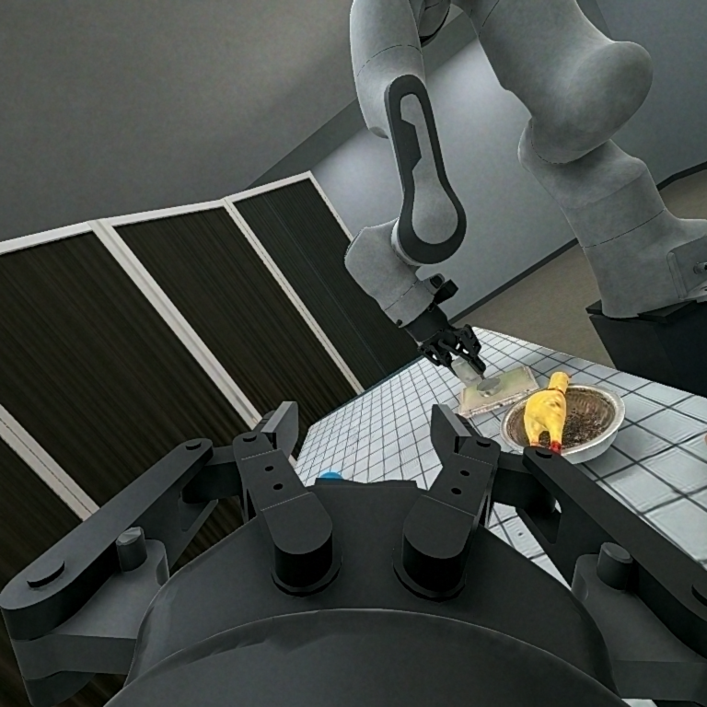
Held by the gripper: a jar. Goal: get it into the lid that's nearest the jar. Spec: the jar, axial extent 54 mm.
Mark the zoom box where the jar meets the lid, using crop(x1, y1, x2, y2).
crop(430, 330, 530, 430)
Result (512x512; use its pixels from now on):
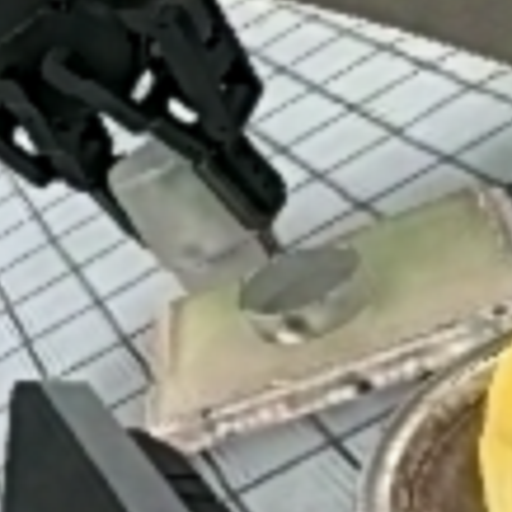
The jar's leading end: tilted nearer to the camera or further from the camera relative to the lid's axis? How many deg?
6° nearer
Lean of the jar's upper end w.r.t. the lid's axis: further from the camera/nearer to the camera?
Further
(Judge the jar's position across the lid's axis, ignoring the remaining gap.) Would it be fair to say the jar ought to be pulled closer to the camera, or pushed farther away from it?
pulled
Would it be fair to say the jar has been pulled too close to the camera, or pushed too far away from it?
pushed
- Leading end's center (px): [230, 264]
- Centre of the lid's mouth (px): [296, 279]
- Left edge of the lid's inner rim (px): [243, 305]
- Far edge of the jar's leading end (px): [222, 248]
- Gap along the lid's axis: 0.007 m
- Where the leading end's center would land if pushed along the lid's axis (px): [240, 279]
